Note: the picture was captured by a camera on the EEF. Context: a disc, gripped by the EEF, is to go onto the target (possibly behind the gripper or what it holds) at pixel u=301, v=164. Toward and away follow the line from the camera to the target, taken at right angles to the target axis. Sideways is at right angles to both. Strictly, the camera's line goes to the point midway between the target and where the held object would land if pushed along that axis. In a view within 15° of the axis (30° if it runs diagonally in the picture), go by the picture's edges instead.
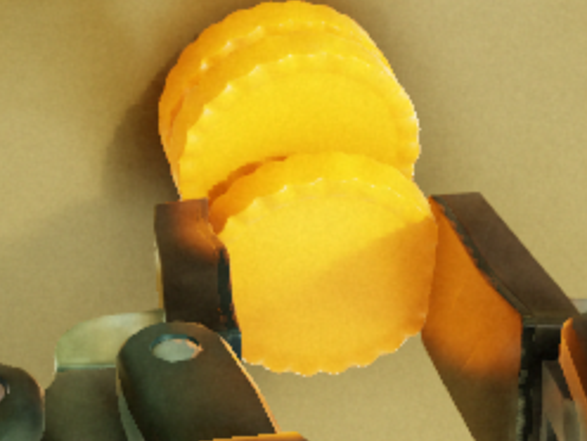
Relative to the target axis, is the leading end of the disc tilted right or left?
right

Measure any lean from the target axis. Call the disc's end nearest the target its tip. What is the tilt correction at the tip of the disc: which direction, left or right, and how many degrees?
Left, 7.3°

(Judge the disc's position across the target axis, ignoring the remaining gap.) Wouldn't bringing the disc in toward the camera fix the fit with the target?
Yes

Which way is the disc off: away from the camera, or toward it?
away

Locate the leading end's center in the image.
[314, 250]

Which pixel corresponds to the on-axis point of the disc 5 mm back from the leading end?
[320, 275]

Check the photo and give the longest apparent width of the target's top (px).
250

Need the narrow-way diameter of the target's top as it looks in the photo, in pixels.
200

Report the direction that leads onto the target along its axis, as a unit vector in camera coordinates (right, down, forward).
[-0.16, -0.48, 0.86]

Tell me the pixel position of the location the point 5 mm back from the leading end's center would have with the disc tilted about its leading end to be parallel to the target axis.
[325, 273]

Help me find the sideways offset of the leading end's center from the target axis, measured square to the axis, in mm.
11.9
